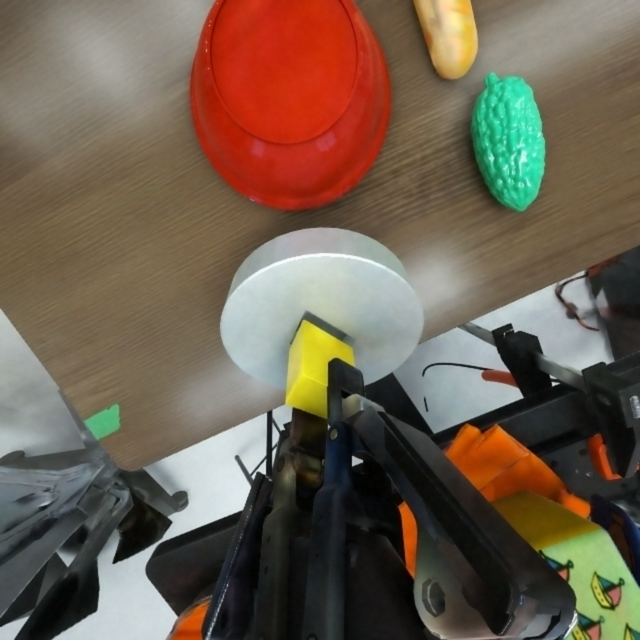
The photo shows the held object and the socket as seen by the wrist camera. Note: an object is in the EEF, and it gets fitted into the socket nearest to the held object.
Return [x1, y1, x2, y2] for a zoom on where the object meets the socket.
[220, 230, 400, 410]
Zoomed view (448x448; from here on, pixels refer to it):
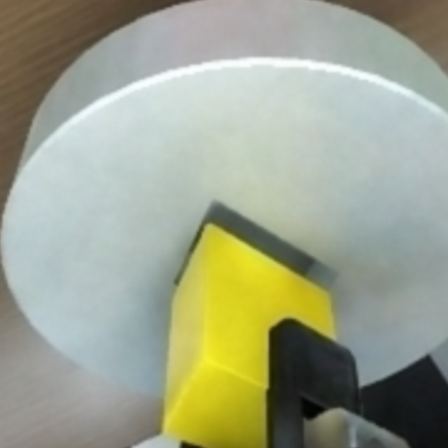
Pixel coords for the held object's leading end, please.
(250, 295)
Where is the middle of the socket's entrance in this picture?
(256, 278)
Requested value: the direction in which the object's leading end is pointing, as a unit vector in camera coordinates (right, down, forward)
[-0.02, -0.68, 0.73]
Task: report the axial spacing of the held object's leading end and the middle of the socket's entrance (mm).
2.2 mm
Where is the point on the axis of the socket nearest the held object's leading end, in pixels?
(256, 285)
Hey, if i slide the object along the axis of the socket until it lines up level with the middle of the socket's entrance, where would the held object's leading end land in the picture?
(250, 288)
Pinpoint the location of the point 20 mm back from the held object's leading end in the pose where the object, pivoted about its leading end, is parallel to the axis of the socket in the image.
(254, 361)
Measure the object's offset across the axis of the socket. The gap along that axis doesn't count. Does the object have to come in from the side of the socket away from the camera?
Yes
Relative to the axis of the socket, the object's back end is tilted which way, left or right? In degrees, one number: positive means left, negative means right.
+1
